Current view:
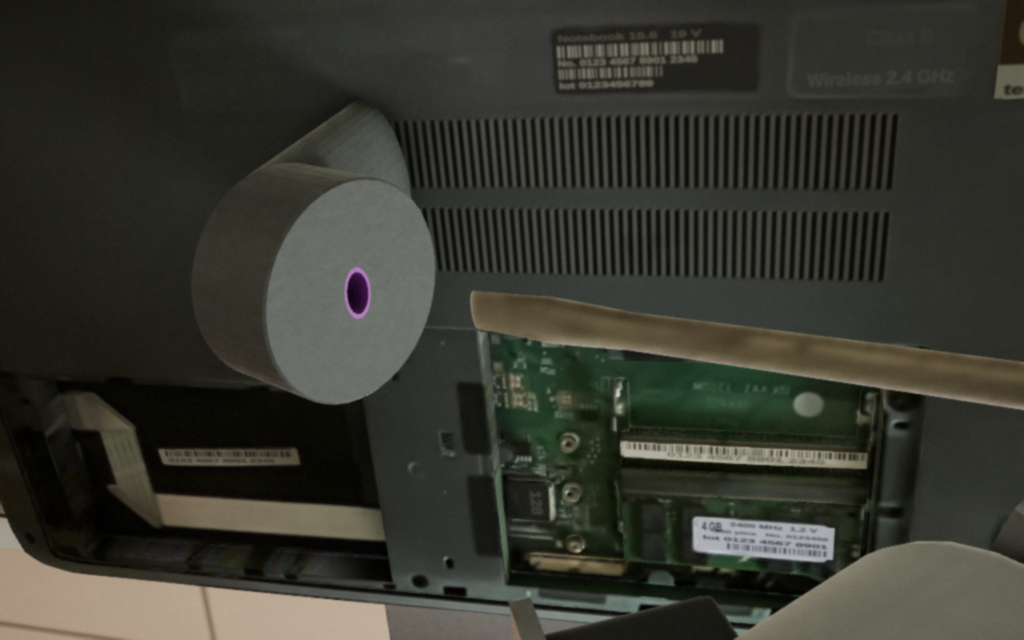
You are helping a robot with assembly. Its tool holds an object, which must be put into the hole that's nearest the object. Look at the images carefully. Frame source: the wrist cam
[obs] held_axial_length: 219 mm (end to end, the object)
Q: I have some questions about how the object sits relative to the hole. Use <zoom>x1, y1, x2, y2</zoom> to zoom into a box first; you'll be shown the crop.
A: <zoom>270, 80, 640, 450</zoom>
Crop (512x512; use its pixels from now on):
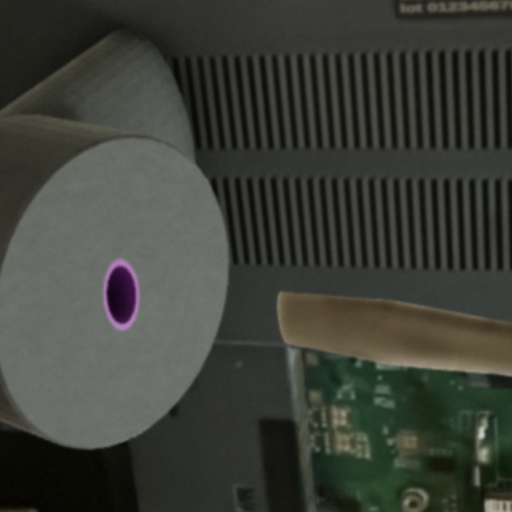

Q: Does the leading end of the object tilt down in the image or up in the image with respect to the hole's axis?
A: Down

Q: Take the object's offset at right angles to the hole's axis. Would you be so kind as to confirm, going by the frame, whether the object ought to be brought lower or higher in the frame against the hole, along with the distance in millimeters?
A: Lower, 3.2 mm

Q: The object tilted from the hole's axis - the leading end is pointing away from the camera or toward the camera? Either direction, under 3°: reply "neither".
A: Toward

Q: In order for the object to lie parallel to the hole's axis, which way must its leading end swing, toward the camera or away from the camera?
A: Away

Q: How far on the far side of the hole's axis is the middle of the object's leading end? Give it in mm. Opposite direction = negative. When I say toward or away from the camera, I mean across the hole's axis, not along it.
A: -2.9

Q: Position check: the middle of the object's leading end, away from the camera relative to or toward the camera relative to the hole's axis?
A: Toward

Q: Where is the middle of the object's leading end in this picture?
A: (282, 317)

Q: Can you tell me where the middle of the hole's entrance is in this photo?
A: (121, 295)

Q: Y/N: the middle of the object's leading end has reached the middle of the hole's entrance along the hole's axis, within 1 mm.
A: No

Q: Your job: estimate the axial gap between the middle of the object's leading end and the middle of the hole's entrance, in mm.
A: 33.1 mm

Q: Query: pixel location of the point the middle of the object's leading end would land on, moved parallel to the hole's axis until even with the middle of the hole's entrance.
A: (114, 270)
